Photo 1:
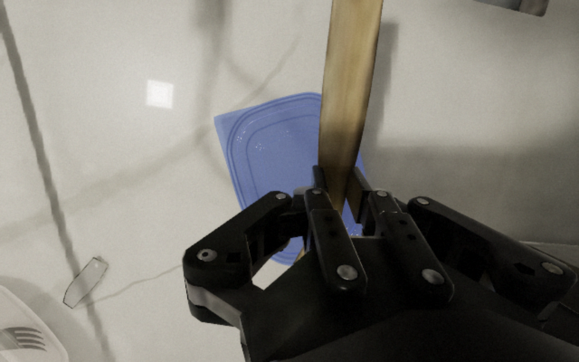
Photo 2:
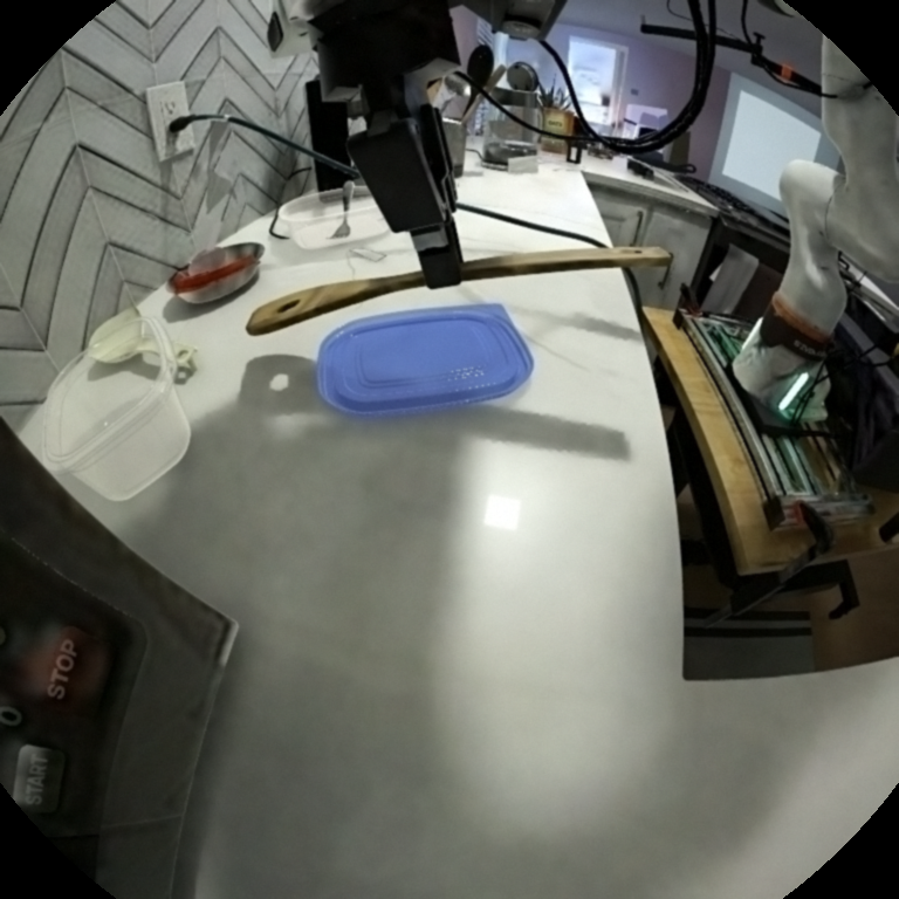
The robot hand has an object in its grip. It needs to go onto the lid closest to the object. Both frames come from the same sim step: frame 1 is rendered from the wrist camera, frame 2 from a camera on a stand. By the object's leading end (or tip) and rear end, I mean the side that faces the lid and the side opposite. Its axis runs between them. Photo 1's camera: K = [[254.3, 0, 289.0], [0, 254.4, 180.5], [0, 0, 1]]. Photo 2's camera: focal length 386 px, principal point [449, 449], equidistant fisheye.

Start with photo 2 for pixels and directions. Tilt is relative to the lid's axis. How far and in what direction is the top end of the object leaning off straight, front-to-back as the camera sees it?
8° away from the camera
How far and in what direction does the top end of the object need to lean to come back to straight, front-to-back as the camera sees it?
8° toward the camera
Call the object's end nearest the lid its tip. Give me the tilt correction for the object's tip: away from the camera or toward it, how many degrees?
Away from the camera, 8°
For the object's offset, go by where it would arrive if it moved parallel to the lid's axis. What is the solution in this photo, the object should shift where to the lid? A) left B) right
A
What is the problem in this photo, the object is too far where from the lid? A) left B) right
B
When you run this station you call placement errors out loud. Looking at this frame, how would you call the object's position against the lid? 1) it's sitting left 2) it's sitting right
2
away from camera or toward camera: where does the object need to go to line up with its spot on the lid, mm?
away from camera, 16 mm
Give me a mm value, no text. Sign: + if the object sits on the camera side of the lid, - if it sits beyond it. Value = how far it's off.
16
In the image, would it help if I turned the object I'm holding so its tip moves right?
No
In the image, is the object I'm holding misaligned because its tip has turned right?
Yes
